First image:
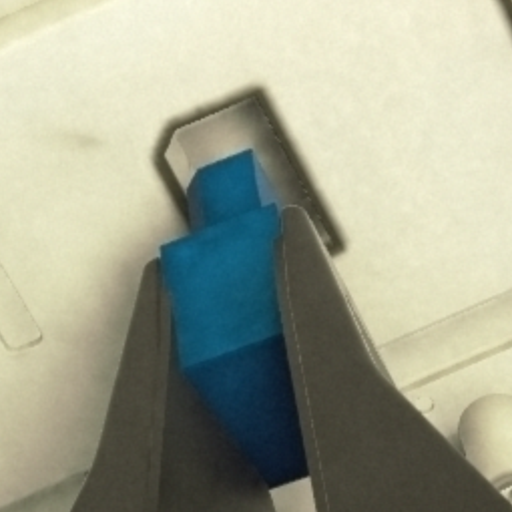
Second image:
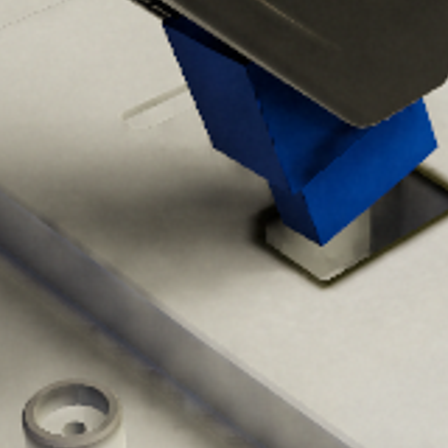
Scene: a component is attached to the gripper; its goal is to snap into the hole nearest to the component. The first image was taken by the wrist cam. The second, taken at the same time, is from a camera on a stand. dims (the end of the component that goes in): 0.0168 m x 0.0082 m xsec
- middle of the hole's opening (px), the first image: (244, 194)
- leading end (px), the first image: (245, 213)
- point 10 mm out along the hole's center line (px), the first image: (254, 242)
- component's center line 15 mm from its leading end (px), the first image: (264, 323)
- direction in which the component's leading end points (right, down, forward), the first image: [-0.09, -0.67, 0.74]
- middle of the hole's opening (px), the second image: (356, 213)
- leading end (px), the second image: (354, 182)
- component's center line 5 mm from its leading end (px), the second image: (342, 145)
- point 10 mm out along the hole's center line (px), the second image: (358, 131)
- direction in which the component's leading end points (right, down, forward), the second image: [0.23, 0.66, 0.71]
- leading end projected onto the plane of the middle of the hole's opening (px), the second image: (354, 212)
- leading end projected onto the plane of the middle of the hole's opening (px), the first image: (242, 195)

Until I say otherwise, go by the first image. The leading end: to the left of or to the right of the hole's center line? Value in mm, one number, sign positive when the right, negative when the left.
0

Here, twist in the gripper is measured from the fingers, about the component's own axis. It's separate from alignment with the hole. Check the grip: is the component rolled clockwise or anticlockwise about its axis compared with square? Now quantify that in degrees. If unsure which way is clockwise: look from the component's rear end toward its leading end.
clockwise, 2 degrees

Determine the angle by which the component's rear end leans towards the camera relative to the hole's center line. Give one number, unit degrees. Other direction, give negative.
-16

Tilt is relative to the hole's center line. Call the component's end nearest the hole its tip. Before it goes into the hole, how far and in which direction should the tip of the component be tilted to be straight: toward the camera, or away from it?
16° away from the camera

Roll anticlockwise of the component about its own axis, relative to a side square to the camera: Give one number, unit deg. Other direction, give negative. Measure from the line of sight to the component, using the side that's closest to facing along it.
15

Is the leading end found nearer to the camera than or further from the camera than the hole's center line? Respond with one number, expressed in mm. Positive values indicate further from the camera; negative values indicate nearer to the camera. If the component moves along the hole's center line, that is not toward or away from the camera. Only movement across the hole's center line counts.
0
